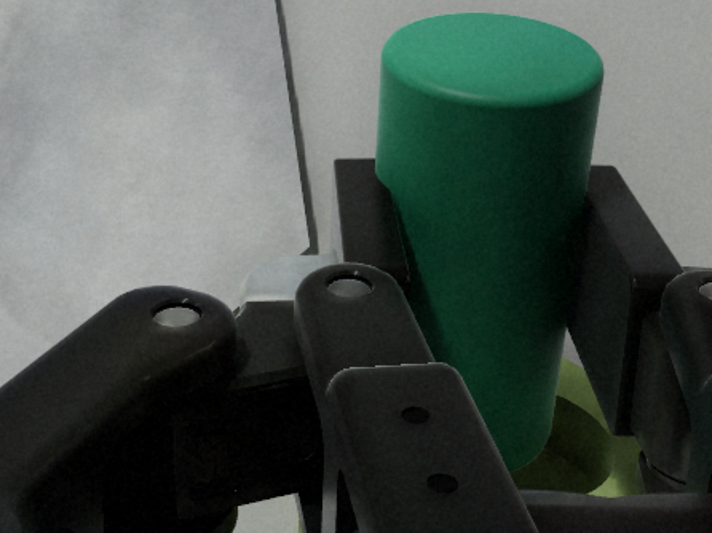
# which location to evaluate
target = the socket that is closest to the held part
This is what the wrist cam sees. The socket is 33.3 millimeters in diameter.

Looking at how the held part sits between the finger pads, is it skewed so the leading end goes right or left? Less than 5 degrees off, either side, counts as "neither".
neither
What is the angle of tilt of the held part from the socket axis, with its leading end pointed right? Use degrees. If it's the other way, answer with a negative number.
0
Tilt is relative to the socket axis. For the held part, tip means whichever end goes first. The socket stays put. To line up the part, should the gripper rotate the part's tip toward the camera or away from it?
Rotate the tip 8° toward the camera.
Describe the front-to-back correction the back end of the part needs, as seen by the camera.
Leaning away from the camera
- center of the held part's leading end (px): [455, 417]
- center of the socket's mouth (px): [504, 436]
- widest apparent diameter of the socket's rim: 222 px
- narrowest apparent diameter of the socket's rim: 120 px
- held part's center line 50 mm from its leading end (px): [484, 128]
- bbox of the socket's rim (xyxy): [395, 379, 614, 504]
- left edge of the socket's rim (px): [396, 419]
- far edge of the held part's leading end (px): [464, 359]
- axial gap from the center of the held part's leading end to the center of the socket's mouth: 1.9 mm
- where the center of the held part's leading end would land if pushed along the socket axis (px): [454, 427]
